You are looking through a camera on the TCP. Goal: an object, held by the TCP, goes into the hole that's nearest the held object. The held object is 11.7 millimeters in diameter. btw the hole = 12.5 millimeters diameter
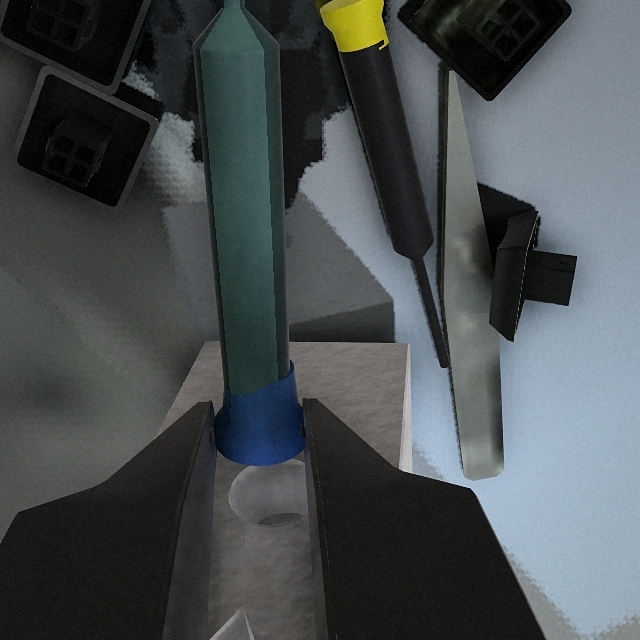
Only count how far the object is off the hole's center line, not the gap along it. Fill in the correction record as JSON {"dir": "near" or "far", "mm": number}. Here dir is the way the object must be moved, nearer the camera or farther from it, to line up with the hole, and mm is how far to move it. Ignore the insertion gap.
{"dir": "far", "mm": 2}
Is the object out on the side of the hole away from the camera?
No
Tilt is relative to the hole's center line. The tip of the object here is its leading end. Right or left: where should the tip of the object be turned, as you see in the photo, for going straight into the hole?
right
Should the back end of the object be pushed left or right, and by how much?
Left, 4.7°
